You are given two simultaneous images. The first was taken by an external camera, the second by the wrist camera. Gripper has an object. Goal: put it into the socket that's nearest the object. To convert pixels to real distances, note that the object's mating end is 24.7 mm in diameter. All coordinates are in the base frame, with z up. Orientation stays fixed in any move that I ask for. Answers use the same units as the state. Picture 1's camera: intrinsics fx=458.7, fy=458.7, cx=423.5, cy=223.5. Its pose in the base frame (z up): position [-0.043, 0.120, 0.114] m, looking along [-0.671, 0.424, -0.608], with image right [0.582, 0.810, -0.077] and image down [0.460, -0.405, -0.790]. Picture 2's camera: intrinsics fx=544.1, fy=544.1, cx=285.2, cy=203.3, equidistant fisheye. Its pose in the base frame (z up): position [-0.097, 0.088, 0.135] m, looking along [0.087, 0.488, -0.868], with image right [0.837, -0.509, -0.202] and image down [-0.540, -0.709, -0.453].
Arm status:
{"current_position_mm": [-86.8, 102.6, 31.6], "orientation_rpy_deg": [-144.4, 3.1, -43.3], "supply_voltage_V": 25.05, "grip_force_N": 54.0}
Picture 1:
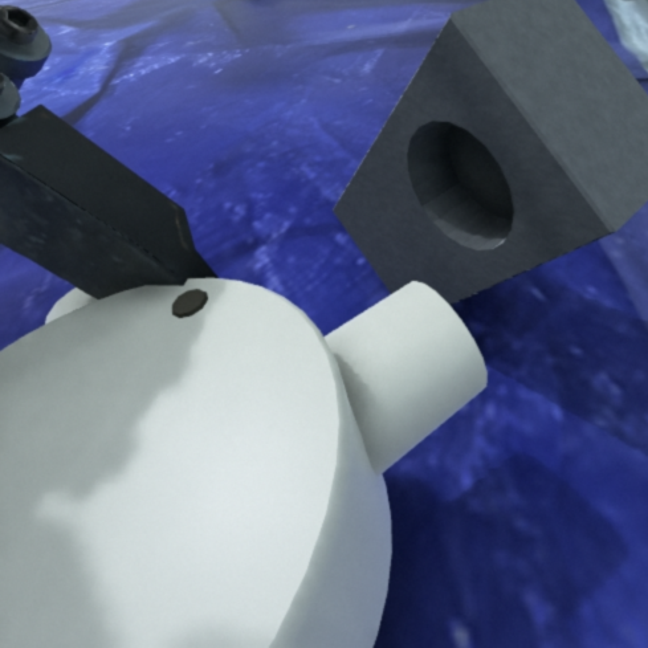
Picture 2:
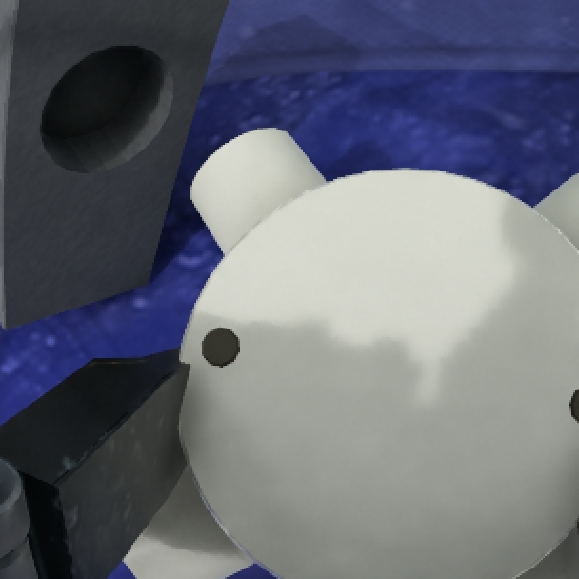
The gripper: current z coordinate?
31.6
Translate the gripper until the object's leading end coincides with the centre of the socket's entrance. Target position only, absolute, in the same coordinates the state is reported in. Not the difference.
[-103.4, 119.2, 50.1]
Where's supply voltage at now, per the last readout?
25.05 V
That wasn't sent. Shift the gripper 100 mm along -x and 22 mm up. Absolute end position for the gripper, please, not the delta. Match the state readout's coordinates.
[-186.8, 102.6, 53.6]
